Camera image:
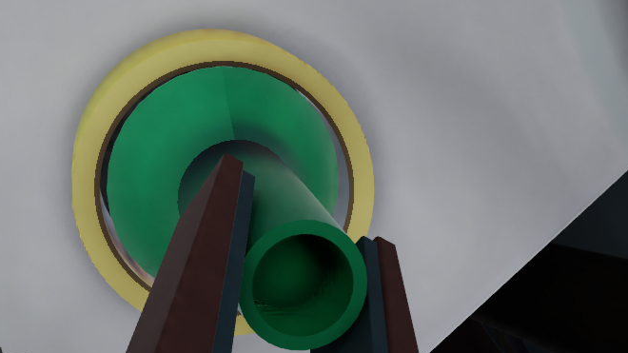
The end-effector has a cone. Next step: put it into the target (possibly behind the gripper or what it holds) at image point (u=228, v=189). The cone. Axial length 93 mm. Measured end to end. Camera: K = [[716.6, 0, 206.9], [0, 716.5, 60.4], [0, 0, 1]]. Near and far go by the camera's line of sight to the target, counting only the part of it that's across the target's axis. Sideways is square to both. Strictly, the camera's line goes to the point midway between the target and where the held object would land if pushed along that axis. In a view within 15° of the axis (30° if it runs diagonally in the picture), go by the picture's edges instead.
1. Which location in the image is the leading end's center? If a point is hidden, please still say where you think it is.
(223, 181)

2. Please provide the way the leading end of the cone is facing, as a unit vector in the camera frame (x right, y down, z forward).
[-0.12, -0.04, 0.99]

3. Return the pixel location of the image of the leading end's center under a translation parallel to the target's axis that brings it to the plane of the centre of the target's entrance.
(221, 176)

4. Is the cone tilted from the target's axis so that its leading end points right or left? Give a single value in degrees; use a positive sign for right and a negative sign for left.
-2

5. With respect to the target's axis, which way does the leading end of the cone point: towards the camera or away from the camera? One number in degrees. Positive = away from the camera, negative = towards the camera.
+2

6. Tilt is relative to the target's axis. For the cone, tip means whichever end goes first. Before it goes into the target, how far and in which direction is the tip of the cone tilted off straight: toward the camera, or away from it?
2° away from the camera

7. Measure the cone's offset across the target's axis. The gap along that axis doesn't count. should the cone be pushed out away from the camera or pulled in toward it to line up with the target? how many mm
pushed out away from the camera, 4.6 mm
